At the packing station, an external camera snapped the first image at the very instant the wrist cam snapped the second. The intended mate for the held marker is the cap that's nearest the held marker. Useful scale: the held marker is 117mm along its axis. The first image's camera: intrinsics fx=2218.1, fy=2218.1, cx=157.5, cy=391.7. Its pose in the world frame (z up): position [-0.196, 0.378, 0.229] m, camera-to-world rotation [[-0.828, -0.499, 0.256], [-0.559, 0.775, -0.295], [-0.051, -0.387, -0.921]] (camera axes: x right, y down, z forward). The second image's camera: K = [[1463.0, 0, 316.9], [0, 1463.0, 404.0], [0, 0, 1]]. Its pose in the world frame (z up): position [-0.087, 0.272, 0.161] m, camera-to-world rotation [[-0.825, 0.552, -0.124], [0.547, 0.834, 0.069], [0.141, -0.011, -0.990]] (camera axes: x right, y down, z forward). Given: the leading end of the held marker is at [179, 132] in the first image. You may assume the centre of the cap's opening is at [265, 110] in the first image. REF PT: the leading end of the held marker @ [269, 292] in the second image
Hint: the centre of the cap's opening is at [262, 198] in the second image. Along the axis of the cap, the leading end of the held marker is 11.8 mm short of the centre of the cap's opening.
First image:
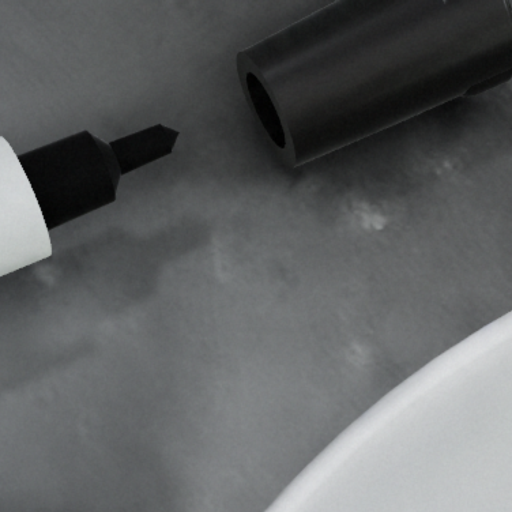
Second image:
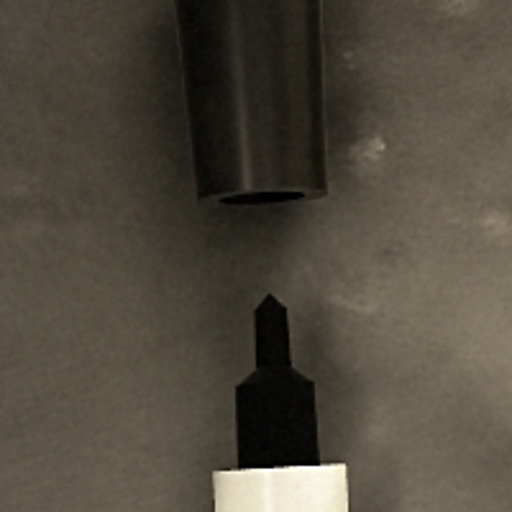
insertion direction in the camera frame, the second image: [-0.07, -1.00, -0.01]
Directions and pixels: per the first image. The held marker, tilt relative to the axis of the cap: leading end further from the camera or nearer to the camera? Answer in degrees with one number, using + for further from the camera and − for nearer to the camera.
2
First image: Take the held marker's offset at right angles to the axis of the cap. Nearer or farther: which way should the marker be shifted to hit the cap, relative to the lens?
Farther
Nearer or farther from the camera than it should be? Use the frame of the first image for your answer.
nearer
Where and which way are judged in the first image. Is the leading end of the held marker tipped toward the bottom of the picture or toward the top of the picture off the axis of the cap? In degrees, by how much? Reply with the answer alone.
3 degrees down
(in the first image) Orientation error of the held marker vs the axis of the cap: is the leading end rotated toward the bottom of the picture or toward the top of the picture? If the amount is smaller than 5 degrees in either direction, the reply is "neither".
neither
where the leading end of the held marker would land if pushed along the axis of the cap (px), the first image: [263, 92]
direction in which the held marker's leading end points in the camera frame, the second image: [-0.06, -1.00, 0.05]
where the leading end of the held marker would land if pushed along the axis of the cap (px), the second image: [262, 193]
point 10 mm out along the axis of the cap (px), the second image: [268, 279]
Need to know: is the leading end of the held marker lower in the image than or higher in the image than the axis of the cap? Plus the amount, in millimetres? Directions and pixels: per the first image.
2.2 mm higher
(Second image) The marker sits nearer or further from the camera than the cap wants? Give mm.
Nearer, 3.9 mm.
